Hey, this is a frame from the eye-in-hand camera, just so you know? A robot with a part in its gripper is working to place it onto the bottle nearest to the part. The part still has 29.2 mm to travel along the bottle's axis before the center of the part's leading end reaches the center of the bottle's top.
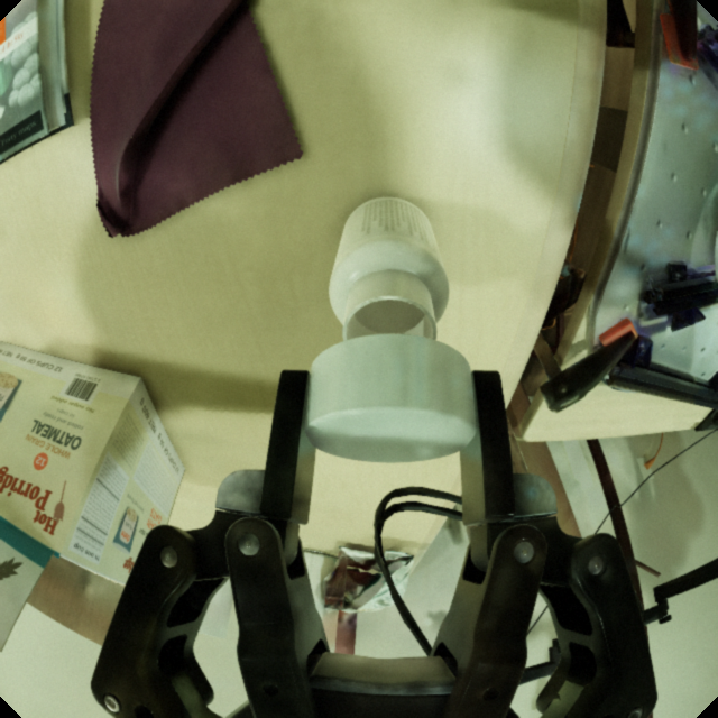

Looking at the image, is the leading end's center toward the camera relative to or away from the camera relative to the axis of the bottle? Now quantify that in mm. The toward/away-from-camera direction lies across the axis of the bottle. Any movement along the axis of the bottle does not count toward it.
toward, 8.8 mm

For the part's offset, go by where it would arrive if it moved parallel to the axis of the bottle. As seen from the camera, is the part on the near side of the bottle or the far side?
near

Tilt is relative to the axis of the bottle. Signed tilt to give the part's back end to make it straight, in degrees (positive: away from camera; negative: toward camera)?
-15°

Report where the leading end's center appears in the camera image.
(390, 379)

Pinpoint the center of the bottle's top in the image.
(389, 336)

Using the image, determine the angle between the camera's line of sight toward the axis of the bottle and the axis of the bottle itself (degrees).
40°

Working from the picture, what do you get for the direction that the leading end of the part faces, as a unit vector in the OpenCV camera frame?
[0.05, -0.86, 0.52]

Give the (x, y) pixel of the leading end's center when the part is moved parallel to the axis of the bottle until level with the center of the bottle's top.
(390, 316)

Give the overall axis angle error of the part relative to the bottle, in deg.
15°
